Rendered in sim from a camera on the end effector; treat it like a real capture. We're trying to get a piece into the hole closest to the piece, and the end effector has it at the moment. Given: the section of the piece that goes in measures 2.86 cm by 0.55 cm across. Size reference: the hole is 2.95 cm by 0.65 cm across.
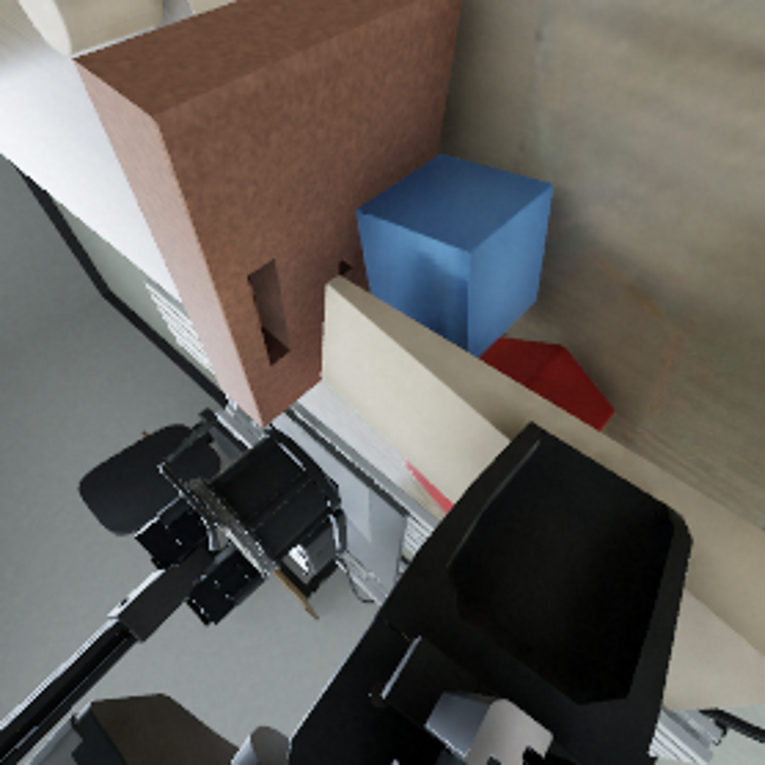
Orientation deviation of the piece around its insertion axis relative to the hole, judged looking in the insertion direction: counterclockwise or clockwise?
clockwise
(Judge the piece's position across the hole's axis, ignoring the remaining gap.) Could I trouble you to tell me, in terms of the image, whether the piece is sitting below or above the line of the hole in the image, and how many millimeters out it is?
Above, 5.3 mm
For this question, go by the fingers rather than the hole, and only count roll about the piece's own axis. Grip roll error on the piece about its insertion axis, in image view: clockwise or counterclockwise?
clockwise
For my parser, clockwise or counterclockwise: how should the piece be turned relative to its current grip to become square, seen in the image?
counterclockwise
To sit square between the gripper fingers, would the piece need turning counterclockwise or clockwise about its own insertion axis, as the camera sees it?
Counterclockwise
